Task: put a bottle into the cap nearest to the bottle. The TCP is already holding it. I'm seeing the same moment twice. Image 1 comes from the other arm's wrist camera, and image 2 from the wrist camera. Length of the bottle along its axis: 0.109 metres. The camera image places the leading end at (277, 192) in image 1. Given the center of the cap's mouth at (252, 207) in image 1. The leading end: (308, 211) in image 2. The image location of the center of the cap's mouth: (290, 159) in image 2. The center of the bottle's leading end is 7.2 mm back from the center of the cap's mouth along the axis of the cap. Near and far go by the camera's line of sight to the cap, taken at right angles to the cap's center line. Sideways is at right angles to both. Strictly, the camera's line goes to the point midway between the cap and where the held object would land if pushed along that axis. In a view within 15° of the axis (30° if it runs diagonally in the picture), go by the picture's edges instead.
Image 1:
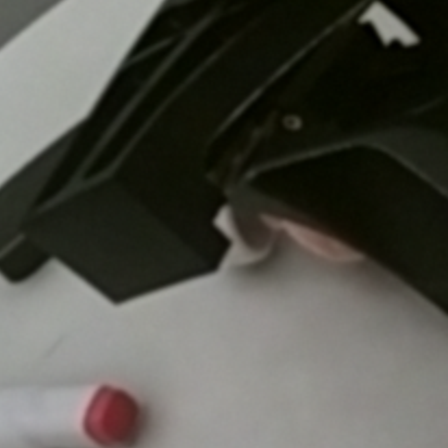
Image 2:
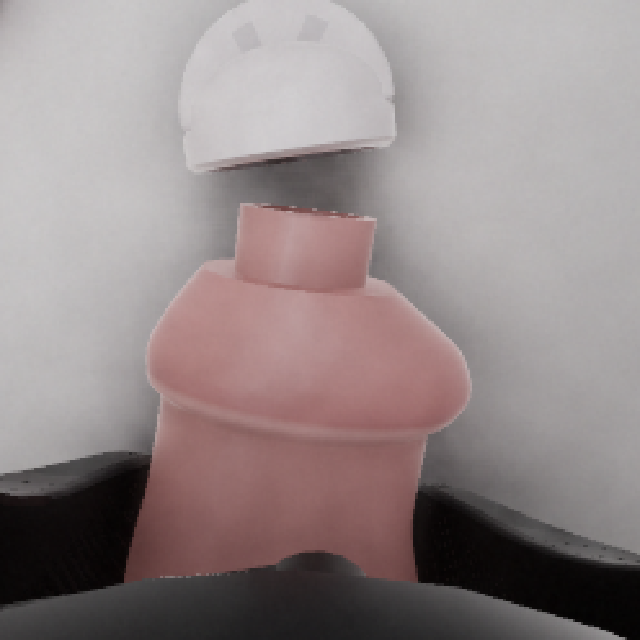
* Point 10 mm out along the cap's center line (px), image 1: (289, 197)
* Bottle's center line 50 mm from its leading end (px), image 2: (266, 522)
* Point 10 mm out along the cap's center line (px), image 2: (299, 232)
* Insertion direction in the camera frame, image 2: [-0.14, -0.95, -0.27]
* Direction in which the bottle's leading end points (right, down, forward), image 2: [0.11, -0.96, -0.27]
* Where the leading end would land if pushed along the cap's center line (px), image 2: (302, 157)
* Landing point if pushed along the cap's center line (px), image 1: (251, 199)
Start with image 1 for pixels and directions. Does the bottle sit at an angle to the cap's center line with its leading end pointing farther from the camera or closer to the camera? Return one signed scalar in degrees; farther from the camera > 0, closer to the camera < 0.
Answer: 12
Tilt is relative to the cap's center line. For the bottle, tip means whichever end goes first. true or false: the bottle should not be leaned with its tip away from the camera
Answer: true
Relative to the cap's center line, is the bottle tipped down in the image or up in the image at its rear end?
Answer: Down
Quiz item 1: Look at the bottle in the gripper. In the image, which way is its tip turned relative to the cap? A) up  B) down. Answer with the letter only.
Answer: A
